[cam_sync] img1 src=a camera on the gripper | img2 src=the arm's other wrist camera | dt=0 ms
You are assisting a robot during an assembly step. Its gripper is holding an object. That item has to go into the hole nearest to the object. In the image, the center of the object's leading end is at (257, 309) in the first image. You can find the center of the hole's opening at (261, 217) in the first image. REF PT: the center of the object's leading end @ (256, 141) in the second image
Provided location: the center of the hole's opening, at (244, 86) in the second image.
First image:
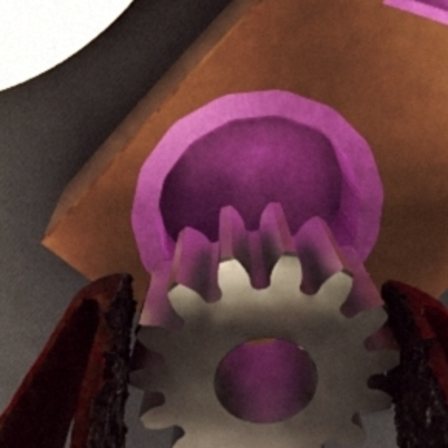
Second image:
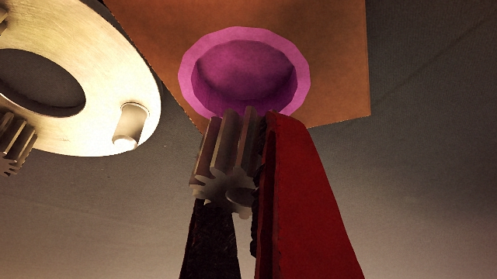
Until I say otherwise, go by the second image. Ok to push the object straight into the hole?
Not yet. Swing the object's rear end 7.5 deg right and 2.3 deg towards the camera, pivoting on its leading end. Move the object 6 mm left and 7 mm towards the camera. Then slide it straight in.
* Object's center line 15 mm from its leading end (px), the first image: (262, 348)
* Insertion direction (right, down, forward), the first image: [-0.05, -0.38, 0.92]
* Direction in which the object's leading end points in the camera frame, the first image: [0.05, -0.29, 0.96]
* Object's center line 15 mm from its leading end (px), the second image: (251, 173)
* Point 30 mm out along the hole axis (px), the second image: (242, 140)
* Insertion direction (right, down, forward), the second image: [0.02, -0.78, 0.62]
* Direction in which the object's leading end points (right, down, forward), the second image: [0.15, -0.80, 0.58]
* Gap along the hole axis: 24 mm
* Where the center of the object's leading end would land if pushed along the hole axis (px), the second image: (256, 98)
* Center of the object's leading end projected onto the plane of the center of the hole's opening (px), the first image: (242, 252)
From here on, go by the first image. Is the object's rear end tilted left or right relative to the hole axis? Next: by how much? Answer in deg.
3.4 deg left
